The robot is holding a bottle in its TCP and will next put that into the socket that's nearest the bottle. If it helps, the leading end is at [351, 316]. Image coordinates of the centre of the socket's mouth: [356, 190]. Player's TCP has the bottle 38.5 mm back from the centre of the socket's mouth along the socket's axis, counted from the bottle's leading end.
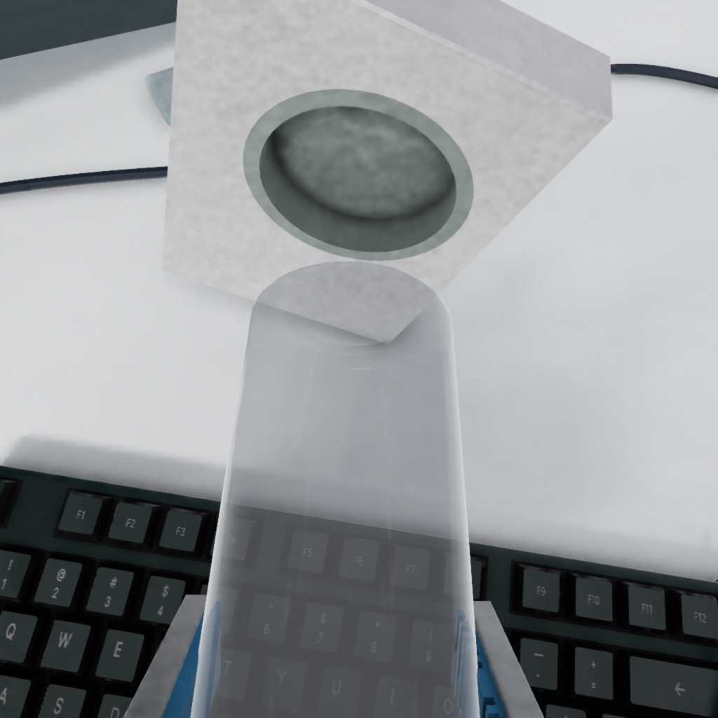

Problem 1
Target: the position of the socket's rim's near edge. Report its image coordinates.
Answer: [371, 109]
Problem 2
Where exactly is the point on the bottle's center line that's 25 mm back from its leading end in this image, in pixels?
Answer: [348, 387]
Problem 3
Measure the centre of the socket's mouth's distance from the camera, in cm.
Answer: 18.8 cm
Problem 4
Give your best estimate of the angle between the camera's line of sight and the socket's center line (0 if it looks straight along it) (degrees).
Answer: 48
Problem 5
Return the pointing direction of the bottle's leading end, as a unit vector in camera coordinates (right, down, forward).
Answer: [0.03, -0.87, 0.49]
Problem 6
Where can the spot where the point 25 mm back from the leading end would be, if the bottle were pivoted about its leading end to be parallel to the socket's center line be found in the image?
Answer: [336, 389]
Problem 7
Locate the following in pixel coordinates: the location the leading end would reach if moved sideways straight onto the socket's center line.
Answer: [334, 289]
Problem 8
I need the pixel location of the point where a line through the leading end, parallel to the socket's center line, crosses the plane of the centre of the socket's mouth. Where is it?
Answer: [370, 221]
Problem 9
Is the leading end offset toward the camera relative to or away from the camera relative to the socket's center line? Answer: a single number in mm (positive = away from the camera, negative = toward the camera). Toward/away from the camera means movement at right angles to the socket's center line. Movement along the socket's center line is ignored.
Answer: 13.2
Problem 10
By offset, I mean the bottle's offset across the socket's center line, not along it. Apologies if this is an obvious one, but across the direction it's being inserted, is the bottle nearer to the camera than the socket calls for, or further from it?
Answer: further
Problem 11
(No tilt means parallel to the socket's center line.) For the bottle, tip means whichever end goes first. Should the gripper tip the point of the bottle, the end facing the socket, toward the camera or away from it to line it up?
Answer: Toward the camera
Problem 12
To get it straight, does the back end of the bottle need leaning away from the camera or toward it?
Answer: Away from the camera
